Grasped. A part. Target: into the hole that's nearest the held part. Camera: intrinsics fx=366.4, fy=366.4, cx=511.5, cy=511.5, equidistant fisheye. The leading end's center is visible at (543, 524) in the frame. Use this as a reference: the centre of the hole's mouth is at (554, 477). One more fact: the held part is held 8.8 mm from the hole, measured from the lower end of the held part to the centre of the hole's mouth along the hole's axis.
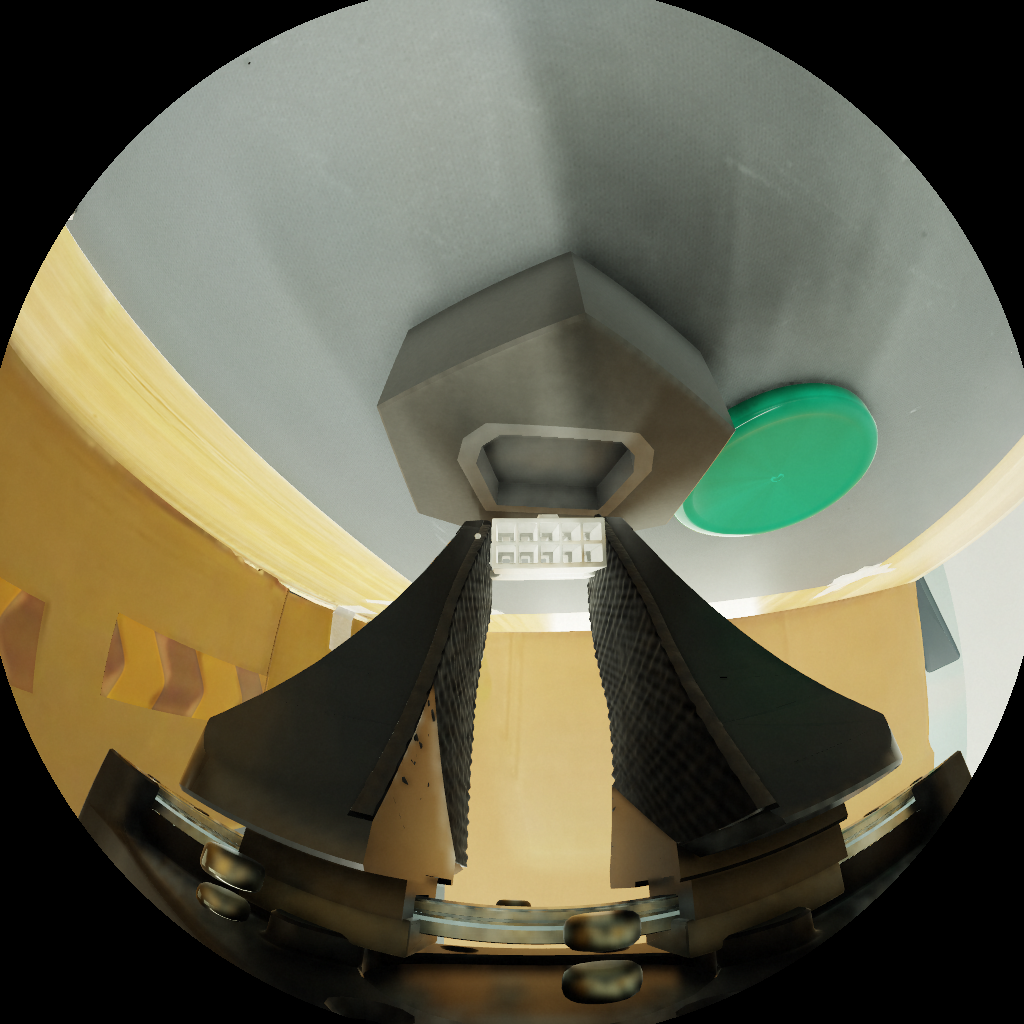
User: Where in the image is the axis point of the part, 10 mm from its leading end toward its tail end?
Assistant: (544, 569)
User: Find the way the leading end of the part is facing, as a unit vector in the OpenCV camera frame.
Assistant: [-0.01, -0.97, 0.24]
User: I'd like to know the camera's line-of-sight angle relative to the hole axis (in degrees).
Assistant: 55°
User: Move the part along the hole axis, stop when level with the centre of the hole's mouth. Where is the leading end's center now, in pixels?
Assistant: (543, 491)
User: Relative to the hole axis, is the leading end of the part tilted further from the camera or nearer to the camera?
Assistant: nearer
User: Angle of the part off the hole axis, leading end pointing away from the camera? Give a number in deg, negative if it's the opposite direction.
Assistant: -15
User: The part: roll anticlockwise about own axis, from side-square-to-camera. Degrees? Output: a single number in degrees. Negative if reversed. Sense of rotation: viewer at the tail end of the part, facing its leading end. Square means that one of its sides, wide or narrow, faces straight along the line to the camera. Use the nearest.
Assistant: -6
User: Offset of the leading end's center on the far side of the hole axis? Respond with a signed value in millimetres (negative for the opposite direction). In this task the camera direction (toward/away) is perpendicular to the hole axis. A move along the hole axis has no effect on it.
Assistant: 5.9
